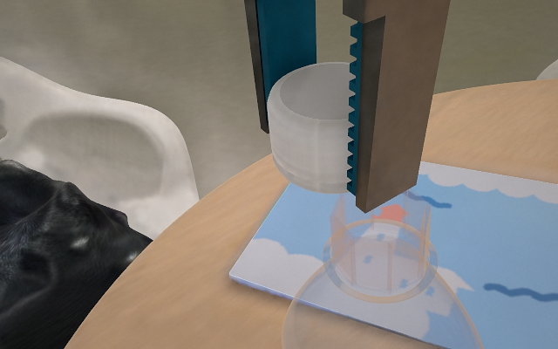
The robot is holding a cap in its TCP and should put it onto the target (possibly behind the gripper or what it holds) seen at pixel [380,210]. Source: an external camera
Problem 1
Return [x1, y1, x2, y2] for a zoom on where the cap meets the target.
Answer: [210, 20, 490, 300]
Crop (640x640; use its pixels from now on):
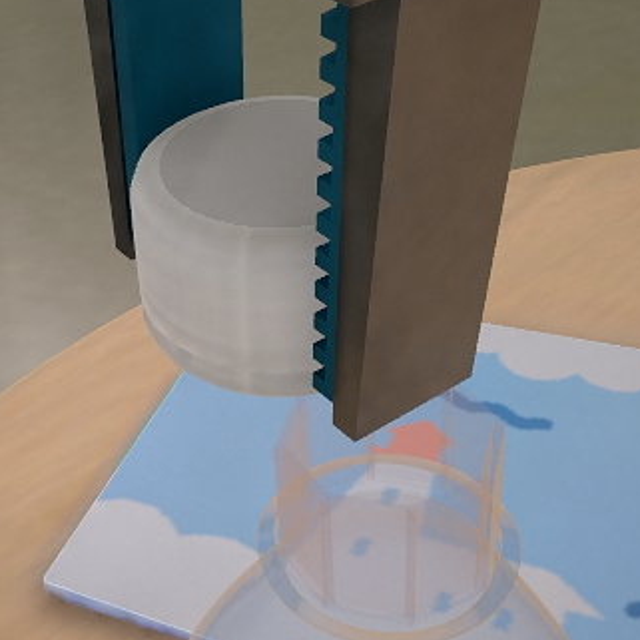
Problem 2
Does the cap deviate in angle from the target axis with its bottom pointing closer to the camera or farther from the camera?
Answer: Farther
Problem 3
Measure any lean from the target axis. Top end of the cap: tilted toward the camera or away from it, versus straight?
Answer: Toward
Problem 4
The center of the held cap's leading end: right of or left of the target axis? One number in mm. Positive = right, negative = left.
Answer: -12.3
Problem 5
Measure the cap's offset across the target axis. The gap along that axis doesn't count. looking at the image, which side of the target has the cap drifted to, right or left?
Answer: left
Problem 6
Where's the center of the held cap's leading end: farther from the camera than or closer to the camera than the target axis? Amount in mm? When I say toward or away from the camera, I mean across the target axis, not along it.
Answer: Farther, 7.7 mm
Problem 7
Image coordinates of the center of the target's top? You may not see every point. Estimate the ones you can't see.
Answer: x=389, y=435
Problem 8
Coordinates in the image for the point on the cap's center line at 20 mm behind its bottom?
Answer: x=278, y=172
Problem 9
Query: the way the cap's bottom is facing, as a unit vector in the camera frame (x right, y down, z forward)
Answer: [0.08, 0.76, 0.65]
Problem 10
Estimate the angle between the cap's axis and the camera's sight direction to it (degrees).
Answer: 51°
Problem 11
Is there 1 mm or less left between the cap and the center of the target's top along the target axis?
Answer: No
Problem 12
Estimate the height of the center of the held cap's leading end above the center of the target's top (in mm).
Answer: 12.6 mm
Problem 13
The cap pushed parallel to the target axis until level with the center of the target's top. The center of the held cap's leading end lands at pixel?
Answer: x=286, y=398
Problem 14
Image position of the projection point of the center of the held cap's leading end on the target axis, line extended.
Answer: x=389, y=349
